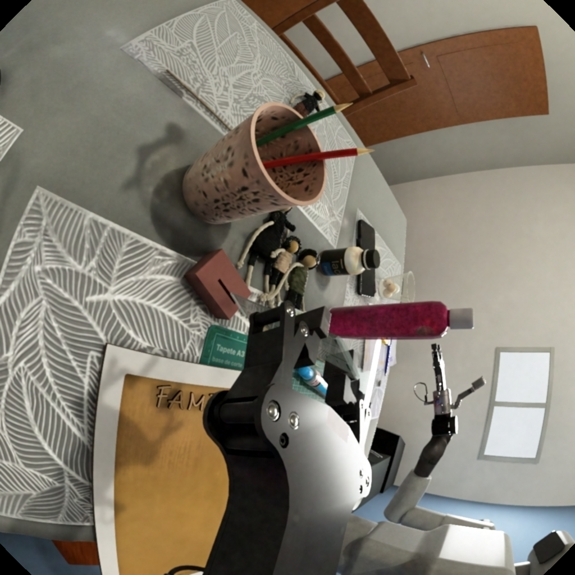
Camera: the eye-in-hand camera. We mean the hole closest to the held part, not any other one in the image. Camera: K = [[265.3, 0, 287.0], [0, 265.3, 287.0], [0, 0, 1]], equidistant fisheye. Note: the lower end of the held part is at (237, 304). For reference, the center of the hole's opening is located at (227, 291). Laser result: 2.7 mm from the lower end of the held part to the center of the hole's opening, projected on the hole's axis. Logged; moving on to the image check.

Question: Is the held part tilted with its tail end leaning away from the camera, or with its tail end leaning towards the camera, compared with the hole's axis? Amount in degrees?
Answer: 19.1° towards
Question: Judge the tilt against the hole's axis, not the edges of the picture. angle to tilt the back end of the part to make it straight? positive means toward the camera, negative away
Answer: -19.1°
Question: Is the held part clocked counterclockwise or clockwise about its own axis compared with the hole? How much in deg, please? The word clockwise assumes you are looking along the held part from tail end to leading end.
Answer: 6.0° clockwise
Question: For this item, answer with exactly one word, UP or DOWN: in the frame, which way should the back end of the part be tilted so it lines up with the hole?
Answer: UP
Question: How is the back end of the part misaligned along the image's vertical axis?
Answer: Tilted down
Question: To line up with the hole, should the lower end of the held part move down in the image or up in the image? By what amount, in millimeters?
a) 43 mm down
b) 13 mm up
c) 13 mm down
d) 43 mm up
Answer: b
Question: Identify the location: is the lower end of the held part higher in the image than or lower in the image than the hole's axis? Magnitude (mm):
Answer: 13 mm lower
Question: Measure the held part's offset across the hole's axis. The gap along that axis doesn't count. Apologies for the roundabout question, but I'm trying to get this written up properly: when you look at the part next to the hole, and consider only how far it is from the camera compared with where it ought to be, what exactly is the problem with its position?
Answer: It's too far from the camera
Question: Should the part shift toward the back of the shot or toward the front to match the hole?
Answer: Toward the front
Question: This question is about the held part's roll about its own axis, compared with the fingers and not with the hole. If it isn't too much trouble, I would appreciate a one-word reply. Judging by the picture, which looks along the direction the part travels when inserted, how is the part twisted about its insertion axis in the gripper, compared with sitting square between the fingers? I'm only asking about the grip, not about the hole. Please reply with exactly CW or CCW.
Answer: CW
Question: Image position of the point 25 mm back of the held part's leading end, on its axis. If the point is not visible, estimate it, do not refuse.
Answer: (246, 309)
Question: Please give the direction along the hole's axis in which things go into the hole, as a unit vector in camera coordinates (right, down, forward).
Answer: [-0.75, 0.02, 0.66]
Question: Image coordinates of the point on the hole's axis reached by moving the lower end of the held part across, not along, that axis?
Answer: (228, 291)
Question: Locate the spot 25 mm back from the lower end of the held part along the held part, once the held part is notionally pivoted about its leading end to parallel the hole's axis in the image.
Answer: (253, 305)
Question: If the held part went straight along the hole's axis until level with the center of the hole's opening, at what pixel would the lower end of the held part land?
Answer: (236, 304)
